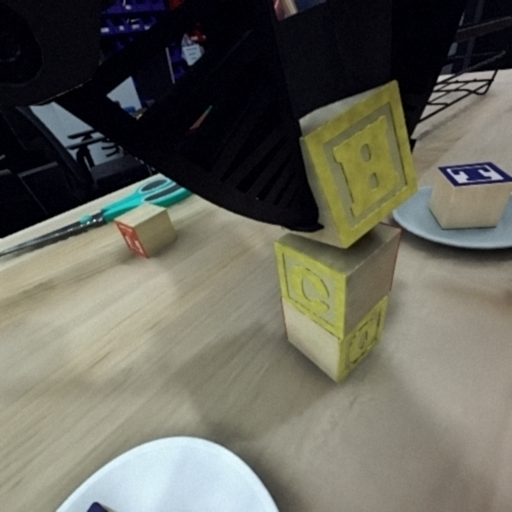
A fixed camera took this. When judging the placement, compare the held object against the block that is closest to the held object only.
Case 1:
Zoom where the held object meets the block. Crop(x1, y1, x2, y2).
crop(230, 60, 470, 300)
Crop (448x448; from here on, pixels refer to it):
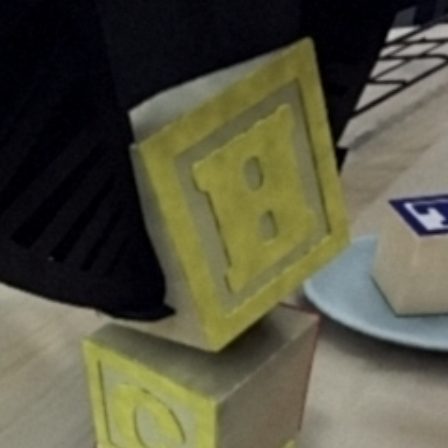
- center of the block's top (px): [197, 325]
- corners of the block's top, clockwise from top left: [83, 337], [185, 273], [320, 313], [215, 402]
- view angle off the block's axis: 57 degrees
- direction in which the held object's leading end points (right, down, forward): [0.44, 0.79, 0.44]
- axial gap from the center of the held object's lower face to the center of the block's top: 8.1 mm
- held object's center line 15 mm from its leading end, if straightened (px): [213, 197]
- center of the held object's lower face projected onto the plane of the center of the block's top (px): [209, 326]
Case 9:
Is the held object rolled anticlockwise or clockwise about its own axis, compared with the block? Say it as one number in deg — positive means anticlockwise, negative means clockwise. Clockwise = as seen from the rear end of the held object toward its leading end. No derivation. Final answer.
-8
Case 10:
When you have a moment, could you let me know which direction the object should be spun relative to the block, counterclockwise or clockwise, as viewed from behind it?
Counterclockwise
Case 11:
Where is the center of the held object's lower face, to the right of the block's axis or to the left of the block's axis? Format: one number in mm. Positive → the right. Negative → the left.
2.0
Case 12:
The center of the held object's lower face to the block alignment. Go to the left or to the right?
left
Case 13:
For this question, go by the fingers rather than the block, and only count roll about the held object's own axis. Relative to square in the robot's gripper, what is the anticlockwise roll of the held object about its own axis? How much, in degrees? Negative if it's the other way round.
0
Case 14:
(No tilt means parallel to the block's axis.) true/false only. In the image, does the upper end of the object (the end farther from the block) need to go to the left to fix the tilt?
false
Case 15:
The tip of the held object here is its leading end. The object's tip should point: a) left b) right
a
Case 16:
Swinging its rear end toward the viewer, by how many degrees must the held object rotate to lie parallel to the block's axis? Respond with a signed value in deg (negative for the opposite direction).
3
